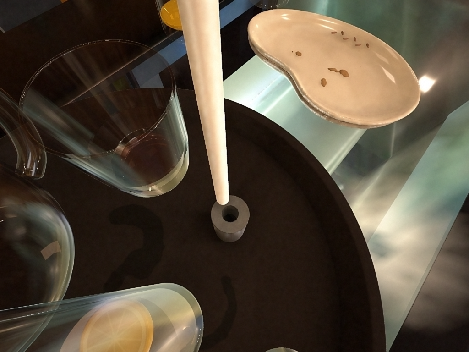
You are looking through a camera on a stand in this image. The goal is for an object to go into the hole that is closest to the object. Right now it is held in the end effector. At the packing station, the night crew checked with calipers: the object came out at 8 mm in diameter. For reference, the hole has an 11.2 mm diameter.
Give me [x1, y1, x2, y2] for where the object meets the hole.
[160, 150, 260, 250]
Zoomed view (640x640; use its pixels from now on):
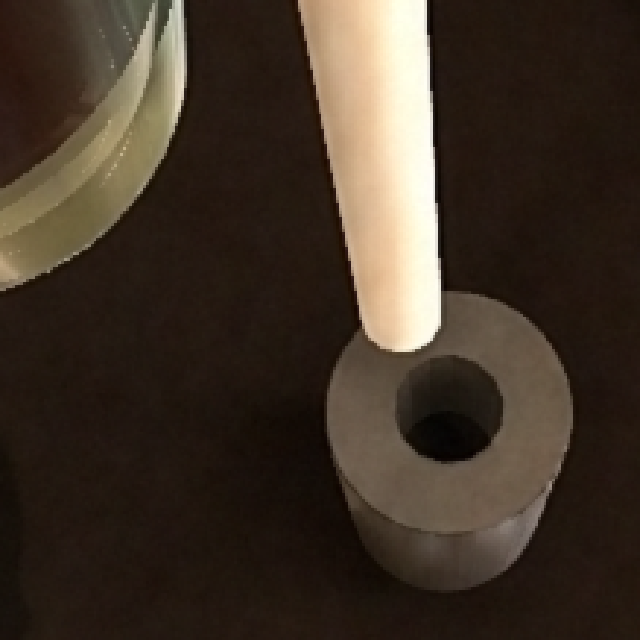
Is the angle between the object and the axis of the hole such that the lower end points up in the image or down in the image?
Down
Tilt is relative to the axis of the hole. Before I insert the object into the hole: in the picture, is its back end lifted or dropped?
Lifted
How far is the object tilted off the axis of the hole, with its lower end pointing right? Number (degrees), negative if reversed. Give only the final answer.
1
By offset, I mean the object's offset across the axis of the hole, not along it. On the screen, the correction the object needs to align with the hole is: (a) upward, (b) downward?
(b) downward
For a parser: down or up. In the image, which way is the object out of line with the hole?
up
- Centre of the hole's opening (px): [448, 408]
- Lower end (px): [401, 314]
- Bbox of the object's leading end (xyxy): [362, 277, 441, 352]
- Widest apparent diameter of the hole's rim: 110 px
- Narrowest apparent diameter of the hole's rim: 106 px
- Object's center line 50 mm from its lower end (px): [369, 56]
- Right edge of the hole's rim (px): [503, 408]
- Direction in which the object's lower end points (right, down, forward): [0.00, 0.44, 0.90]
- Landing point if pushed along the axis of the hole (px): [403, 333]
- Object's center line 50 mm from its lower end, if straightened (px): [385, 95]
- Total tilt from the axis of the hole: 4 deg
